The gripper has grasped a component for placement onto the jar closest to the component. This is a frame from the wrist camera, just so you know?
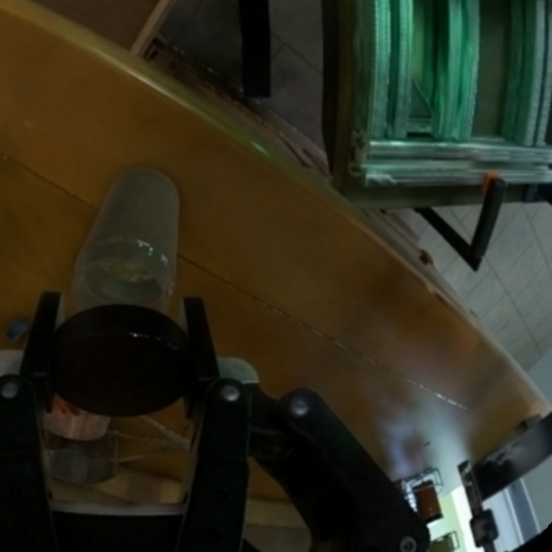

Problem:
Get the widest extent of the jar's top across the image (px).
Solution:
99 px
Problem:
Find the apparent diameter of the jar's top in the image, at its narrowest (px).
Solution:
72 px
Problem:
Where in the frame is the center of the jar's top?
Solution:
[119, 297]
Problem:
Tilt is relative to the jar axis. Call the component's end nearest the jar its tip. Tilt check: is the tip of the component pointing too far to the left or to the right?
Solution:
left
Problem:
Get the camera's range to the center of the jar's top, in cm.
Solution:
14.5 cm
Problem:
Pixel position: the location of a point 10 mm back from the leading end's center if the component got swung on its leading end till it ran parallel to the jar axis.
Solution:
[115, 377]
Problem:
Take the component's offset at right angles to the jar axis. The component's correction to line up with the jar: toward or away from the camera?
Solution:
Away
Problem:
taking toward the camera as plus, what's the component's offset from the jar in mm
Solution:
+3 mm
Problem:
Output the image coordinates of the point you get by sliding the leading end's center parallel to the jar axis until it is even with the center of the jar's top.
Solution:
[132, 295]
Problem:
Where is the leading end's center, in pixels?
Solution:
[120, 352]
